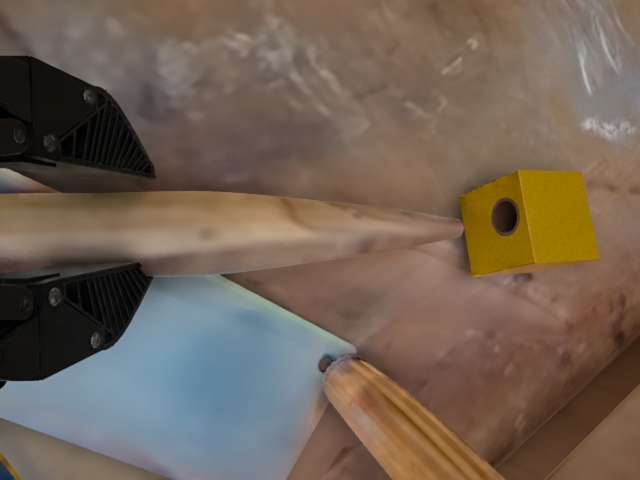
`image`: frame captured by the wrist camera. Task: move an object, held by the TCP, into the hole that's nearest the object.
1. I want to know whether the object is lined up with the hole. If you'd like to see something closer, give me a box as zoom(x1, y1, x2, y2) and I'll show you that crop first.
zoom(350, 120, 540, 310)
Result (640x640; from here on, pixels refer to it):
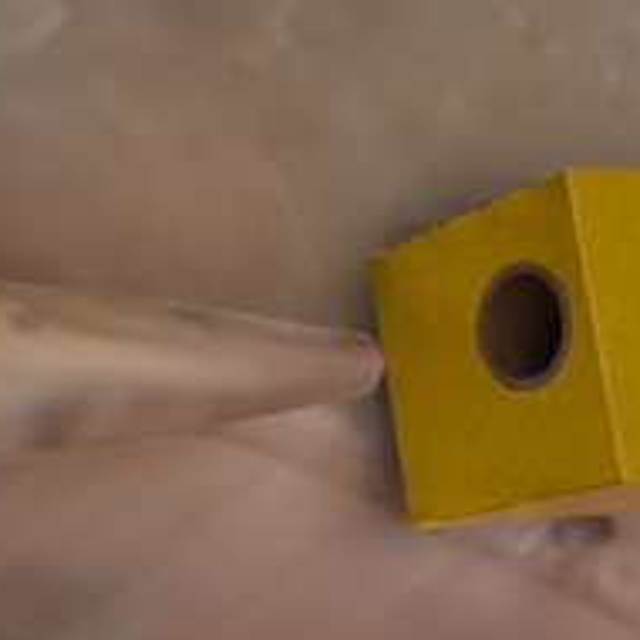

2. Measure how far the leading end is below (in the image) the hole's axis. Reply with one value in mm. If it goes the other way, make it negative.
5

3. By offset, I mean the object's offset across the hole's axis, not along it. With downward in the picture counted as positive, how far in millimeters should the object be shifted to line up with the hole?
-5 mm

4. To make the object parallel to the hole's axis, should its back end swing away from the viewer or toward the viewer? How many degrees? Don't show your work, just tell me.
1 degree toward

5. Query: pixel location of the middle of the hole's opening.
(522, 326)

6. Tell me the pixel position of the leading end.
(374, 364)

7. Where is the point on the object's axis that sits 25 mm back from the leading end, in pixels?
(225, 366)

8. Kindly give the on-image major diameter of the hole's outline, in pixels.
107

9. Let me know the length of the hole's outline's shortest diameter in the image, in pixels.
78

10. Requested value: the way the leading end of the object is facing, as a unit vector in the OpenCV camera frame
[0.93, -0.02, 0.38]

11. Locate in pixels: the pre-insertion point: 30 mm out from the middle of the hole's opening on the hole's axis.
(359, 328)

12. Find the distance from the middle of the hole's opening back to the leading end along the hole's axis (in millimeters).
27

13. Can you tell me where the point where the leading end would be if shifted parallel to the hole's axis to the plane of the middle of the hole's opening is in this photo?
(521, 360)

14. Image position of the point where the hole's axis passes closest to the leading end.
(375, 328)
